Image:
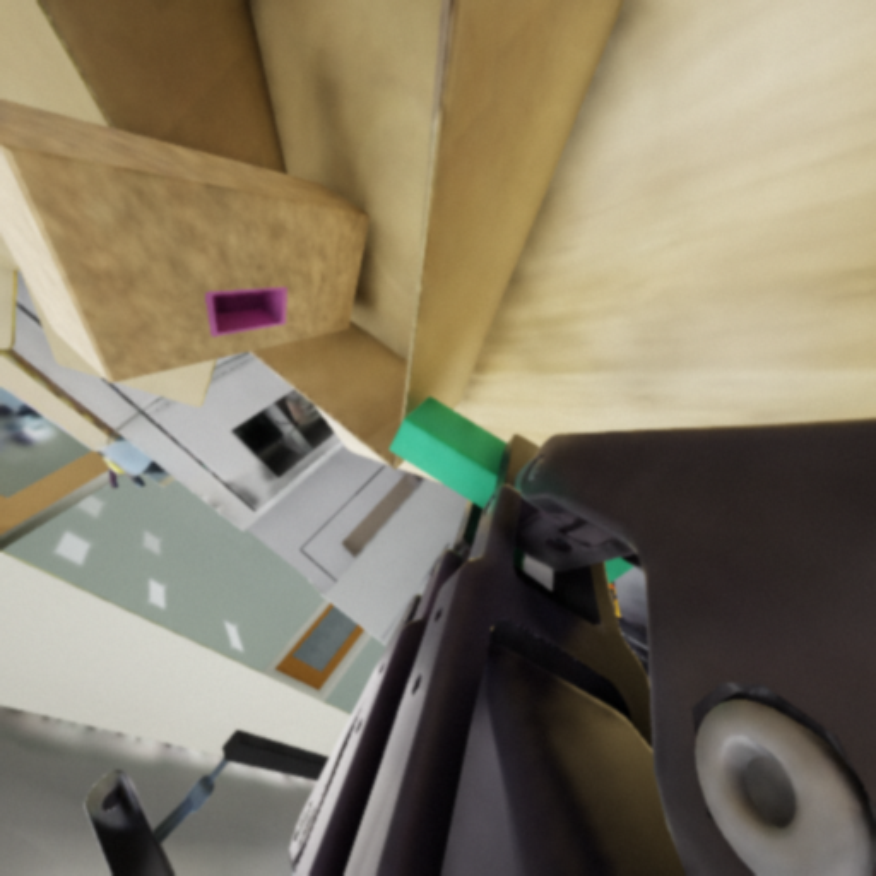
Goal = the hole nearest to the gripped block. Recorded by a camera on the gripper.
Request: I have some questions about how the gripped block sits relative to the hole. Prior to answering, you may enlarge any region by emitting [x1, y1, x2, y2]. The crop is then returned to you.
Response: [70, 170, 490, 590]
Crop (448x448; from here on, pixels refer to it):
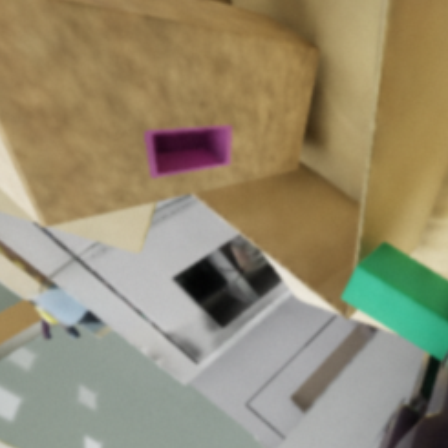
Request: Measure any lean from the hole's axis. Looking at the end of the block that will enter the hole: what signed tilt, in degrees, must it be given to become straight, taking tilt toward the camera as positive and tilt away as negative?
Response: -7°
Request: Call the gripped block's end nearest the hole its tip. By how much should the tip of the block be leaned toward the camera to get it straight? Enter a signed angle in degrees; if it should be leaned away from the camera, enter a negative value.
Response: -7°
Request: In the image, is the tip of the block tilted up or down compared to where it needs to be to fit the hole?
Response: down
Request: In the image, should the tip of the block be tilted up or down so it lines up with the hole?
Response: up
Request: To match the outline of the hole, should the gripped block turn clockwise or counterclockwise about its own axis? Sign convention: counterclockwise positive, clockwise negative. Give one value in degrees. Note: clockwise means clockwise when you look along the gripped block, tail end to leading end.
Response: 11
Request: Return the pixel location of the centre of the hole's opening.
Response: [193, 150]
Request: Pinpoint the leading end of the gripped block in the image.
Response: [363, 267]
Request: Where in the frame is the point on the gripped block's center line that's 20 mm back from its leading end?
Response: [410, 296]
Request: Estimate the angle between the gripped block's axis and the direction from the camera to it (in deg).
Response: 82 deg
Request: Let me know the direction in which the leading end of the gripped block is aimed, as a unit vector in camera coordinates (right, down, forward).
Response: [-0.85, -0.53, 0.03]
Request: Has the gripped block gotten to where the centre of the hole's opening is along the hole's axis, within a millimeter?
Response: no
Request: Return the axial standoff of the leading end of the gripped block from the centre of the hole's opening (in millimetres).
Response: 86.1 mm
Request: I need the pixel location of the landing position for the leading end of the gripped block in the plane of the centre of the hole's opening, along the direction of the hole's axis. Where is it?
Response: [200, 142]
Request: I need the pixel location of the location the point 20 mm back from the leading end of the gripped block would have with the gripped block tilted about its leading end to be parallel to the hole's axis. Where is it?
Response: [407, 300]
